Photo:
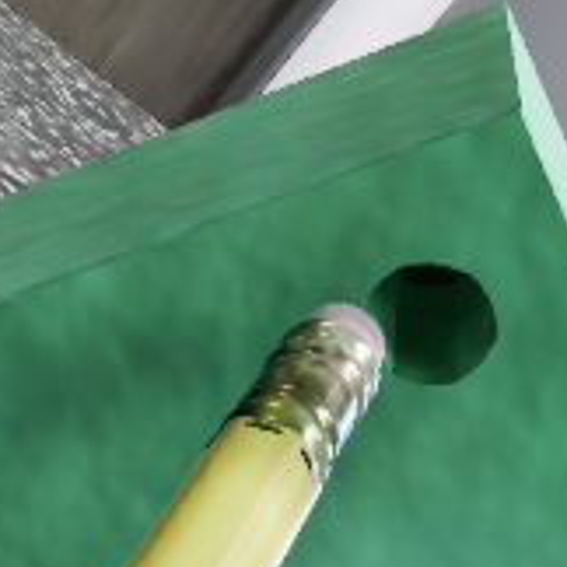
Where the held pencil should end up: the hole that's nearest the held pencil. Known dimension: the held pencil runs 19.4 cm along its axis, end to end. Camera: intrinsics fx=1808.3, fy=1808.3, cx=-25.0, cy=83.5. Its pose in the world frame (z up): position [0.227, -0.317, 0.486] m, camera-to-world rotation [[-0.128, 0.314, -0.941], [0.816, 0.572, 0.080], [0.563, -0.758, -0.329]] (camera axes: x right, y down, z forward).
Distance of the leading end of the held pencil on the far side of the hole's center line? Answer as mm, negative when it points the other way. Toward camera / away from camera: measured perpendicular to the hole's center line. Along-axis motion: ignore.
0.2
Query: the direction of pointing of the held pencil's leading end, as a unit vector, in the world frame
[-0.95, 0.25, 0.19]
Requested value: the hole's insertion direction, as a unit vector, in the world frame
[-0.99, 0.15, 0.00]
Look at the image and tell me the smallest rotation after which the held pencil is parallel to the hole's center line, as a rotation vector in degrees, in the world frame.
[-2, -11, 6]
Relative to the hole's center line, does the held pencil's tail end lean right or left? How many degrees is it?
Left, 11 degrees
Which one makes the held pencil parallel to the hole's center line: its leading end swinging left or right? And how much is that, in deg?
Left, 11 degrees
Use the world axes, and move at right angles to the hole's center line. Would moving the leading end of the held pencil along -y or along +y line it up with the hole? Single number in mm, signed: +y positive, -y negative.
4.7
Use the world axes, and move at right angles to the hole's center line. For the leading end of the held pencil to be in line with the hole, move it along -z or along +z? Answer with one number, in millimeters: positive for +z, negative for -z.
3.4
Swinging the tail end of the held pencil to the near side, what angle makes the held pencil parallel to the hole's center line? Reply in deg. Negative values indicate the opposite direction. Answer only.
6
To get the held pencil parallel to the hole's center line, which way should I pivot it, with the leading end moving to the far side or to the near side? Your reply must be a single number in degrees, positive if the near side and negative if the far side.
-6
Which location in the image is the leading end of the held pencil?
(344, 338)
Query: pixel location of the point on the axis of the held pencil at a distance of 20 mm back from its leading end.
(261, 470)
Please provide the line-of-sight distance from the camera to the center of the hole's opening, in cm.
14.0 cm
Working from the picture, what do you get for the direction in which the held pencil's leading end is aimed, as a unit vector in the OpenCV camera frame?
[0.44, -0.30, 0.85]
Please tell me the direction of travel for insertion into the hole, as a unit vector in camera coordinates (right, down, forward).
[0.25, -0.23, 0.94]
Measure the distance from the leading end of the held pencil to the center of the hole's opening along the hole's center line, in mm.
4.3 mm
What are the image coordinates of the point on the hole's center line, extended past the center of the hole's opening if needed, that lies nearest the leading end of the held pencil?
(427, 345)
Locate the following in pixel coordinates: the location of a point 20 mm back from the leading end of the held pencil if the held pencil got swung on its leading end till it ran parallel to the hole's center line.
(327, 453)
